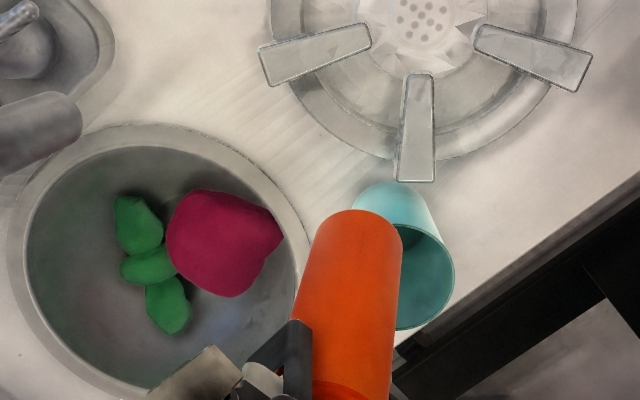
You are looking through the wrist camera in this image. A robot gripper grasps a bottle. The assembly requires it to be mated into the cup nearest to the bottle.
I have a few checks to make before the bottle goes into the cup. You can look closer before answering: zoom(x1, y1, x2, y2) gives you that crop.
zoom(170, 20, 550, 400)
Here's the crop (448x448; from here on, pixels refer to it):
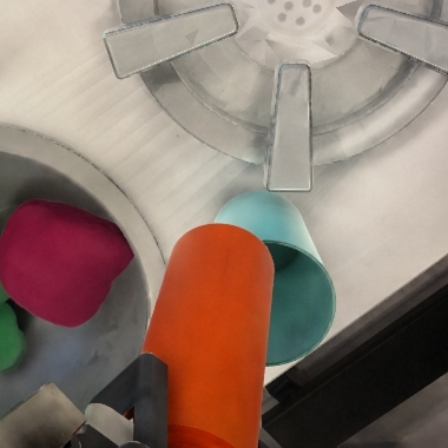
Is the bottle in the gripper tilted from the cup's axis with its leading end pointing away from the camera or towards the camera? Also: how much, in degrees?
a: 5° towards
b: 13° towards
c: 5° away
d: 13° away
b
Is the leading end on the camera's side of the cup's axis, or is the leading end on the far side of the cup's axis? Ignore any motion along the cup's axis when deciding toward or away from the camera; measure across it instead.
Camera's side
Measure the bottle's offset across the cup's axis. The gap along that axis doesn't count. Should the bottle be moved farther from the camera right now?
Yes
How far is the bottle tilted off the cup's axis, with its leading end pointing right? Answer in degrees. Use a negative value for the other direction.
7
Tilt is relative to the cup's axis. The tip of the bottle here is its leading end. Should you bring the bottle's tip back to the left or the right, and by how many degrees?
The left, 7°
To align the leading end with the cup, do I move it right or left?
Right
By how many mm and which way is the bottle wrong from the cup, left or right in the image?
14 mm left
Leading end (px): [222, 264]
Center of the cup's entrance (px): [265, 305]
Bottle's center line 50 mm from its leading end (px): [200, 376]
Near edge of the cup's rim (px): [263, 243]
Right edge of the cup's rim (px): [333, 303]
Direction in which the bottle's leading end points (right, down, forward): [0.17, -0.54, 0.83]
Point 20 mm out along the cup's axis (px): [268, 334]
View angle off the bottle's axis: 37°
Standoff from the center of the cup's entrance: 6 mm
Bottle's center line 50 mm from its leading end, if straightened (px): [220, 341]
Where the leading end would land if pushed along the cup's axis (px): [222, 257]
